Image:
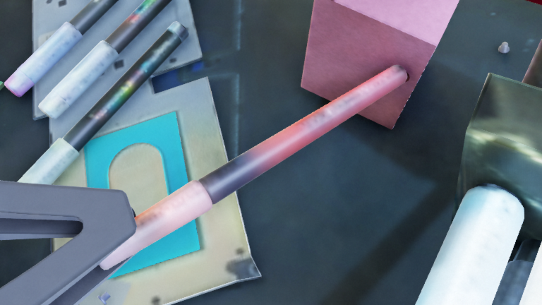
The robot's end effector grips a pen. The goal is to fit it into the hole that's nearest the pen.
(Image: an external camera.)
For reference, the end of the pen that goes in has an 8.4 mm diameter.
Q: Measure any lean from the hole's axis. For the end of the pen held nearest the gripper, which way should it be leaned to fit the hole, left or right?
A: right
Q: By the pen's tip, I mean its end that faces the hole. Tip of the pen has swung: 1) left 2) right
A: 2
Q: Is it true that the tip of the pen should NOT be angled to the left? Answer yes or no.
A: no
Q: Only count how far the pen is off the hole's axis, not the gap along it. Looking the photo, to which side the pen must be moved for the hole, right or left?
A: Left
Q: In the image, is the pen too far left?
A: No
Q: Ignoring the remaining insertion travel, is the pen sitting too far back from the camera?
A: No.
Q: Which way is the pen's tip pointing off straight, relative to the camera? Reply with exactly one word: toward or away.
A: away
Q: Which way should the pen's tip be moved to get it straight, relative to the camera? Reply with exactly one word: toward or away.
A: toward
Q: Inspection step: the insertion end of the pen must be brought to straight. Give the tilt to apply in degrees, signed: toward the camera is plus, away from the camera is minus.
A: 3°
